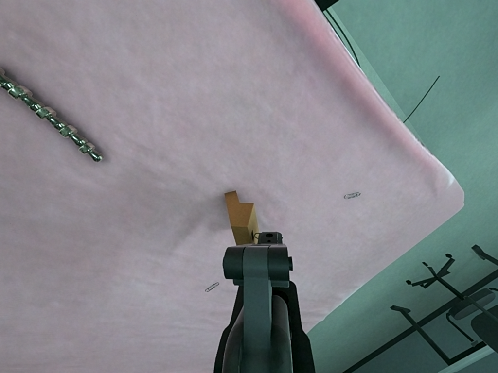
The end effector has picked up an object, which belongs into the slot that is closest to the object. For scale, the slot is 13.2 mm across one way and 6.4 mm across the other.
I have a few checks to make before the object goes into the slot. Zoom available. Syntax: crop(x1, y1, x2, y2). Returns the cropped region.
crop(180, 190, 280, 290)
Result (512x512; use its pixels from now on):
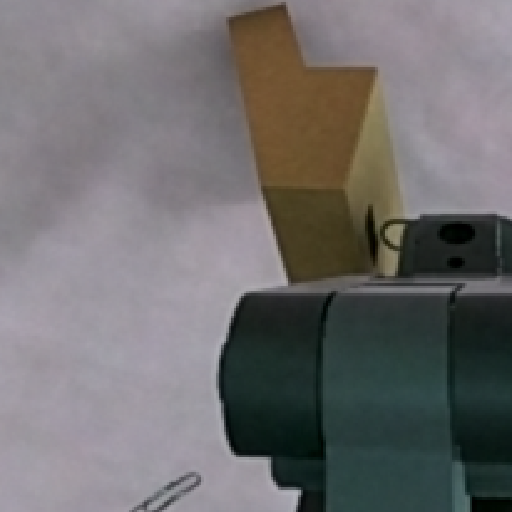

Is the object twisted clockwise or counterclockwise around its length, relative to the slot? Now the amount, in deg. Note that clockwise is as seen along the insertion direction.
Unclear from this view: probably between 15 degrees clockwise and 14 degrees counterclockwise. A closer look or another angle would help.

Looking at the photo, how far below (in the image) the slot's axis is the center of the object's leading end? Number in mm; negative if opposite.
-0.2

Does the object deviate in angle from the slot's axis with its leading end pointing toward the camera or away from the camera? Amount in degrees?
0 degrees
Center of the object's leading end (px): [380, 234]
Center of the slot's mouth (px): [372, 235]
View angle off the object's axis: 77 degrees
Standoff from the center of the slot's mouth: 1.1 mm
